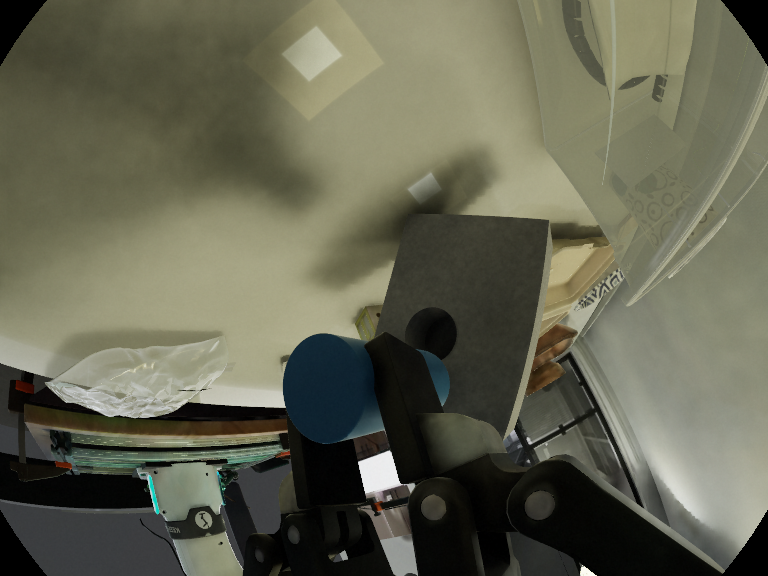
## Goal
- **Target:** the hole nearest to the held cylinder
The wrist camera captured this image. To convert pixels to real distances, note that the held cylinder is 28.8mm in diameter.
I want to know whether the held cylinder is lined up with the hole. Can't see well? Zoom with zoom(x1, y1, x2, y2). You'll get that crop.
zoom(270, 280, 530, 540)
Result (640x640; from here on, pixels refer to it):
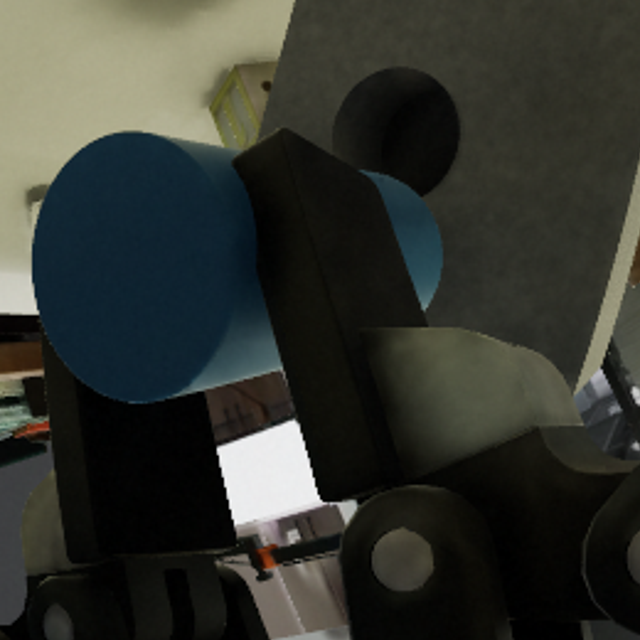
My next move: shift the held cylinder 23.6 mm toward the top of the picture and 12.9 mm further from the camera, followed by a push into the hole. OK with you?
Yes. It's already straight, so go ahead.
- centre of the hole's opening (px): (393, 135)
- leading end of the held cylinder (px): (362, 256)
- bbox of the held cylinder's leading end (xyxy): [289, 172, 443, 339]
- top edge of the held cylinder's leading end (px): (377, 172)
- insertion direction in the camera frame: [0.53, 0.27, 0.80]
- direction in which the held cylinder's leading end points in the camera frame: [0.52, 0.24, 0.82]
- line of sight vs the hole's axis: 25°
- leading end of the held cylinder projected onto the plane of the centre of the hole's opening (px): (429, 254)
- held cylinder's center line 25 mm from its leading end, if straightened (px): (284, 256)
